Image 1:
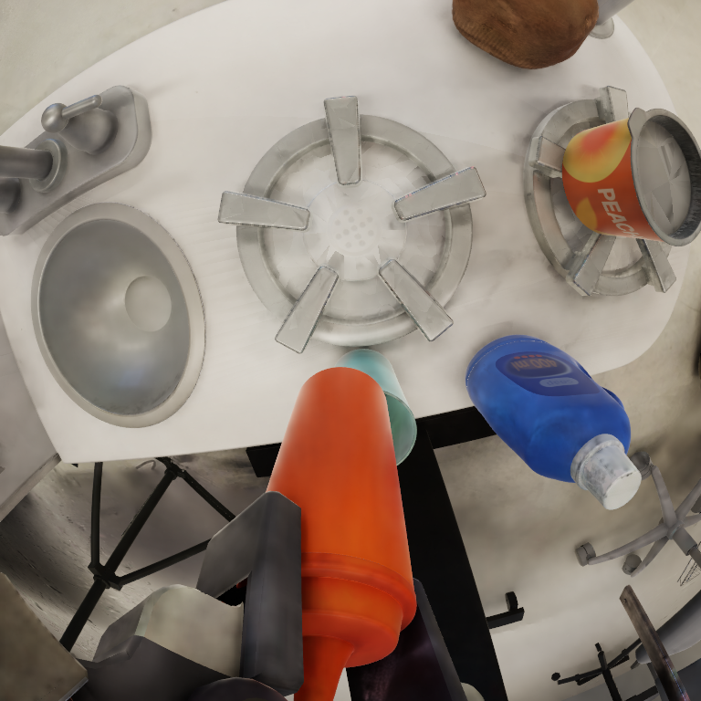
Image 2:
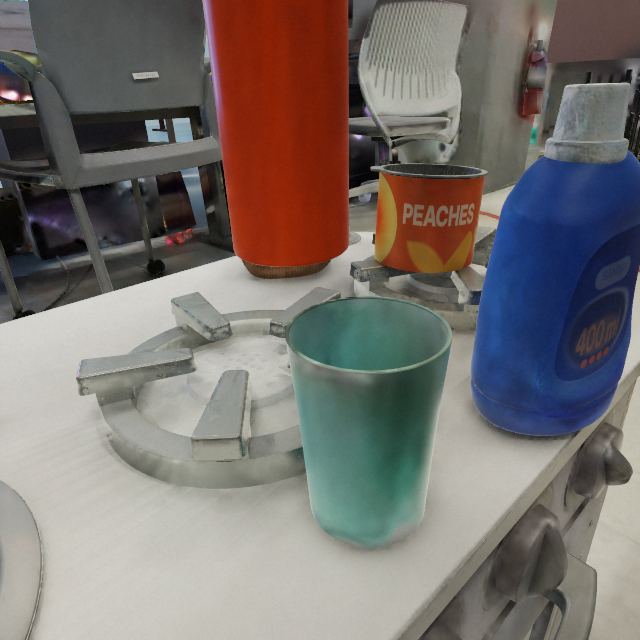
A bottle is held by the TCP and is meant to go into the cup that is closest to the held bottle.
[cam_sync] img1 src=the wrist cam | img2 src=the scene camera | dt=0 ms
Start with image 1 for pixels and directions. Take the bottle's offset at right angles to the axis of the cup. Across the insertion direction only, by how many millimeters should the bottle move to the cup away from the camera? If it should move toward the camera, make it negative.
+25 mm

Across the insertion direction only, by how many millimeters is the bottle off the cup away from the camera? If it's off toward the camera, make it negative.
-25 mm

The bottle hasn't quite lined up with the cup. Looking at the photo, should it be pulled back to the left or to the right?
It should be pulled back to the right.

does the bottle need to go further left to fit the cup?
no
